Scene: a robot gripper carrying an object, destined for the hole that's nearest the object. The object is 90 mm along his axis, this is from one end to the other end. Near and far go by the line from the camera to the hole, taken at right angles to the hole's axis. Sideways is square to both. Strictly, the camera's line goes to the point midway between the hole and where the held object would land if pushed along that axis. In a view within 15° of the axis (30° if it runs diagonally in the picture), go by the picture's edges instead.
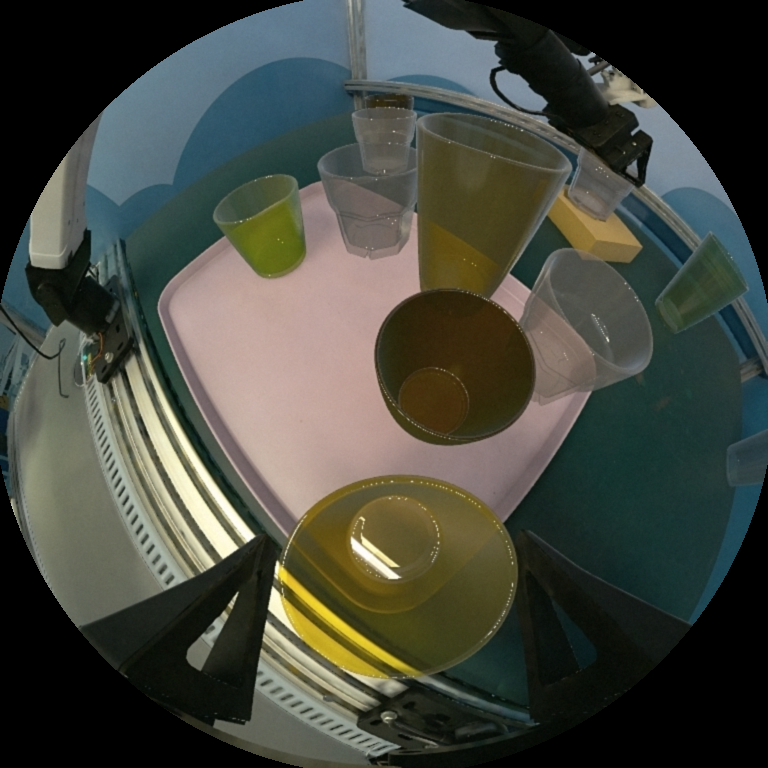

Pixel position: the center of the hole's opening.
(585, 204)
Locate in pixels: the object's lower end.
(587, 205)
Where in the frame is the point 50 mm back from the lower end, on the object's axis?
(602, 177)
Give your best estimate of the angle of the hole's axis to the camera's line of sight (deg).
71°
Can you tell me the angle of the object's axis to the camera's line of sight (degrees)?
71°
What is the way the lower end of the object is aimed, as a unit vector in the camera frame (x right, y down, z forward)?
[0.00, 0.34, 0.94]
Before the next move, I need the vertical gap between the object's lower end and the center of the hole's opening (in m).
0.003 m
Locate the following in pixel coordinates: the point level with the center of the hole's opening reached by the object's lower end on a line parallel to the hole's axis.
(586, 206)
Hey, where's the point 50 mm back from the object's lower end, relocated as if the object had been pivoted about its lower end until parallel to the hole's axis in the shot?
(602, 177)
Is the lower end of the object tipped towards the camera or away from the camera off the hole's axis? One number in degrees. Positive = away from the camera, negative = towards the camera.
-1
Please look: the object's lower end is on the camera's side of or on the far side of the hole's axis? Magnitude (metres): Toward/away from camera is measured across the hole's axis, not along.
Can't tell exactly from this view: probably between 0.014 m to the camera's side and 0.006 m to the far side. I'd look again from closer, or from another side.
